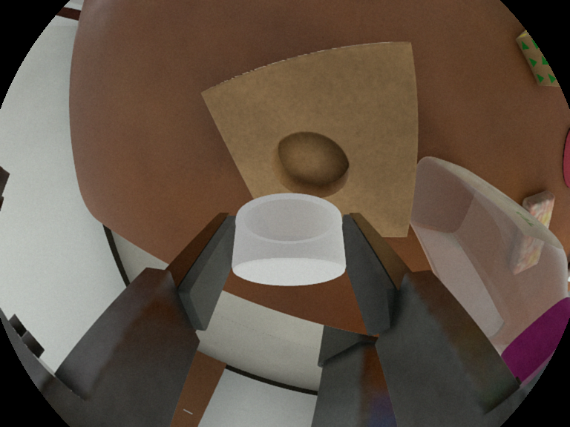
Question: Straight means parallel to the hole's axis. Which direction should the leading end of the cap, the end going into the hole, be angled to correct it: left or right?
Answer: right
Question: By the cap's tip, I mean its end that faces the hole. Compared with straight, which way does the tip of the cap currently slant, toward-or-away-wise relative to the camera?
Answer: Toward the camera
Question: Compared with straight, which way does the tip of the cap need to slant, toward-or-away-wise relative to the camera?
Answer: Away from the camera
